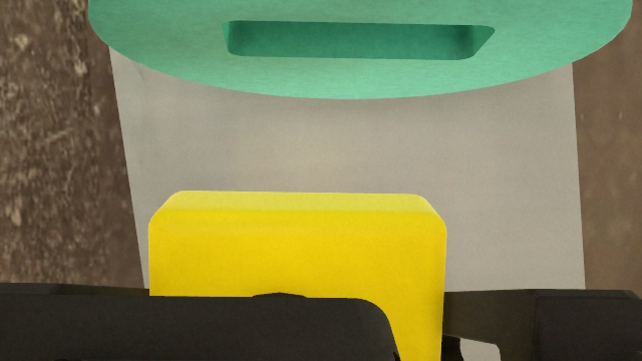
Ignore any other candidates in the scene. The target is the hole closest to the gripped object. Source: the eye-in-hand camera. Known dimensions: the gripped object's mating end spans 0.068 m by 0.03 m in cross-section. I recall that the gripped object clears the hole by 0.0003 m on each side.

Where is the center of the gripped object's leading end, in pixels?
(299, 200)
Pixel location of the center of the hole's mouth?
(355, 42)
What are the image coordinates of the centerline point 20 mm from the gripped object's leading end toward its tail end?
(297, 280)
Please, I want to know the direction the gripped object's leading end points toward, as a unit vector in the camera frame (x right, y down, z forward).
[0.02, -0.99, -0.17]
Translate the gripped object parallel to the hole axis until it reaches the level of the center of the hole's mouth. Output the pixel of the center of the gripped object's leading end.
(300, 26)
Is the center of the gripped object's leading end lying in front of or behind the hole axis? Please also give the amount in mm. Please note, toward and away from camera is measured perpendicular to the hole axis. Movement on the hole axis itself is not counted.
in front, 13 mm
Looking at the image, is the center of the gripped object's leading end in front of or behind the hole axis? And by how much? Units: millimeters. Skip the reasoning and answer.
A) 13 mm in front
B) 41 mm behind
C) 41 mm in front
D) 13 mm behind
A
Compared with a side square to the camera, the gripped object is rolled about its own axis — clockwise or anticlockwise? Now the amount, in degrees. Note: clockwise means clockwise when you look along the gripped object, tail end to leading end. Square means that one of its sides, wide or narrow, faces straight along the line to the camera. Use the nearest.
anticlockwise, 0.3 degrees
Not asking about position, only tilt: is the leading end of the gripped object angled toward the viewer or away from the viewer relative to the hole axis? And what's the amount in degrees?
toward, 16.6 degrees
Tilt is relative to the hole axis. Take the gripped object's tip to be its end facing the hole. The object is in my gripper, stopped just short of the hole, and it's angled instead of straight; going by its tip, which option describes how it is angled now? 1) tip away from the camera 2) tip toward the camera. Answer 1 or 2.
2
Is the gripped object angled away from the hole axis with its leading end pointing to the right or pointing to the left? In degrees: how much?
right, 1.0 degrees
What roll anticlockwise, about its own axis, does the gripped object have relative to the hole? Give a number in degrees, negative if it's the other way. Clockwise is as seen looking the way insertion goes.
1.2
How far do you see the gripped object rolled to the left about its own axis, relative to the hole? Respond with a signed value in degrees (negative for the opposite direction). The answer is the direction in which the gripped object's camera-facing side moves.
1.2
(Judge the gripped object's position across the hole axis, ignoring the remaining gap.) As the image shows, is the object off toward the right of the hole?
No
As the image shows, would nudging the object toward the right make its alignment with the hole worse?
No
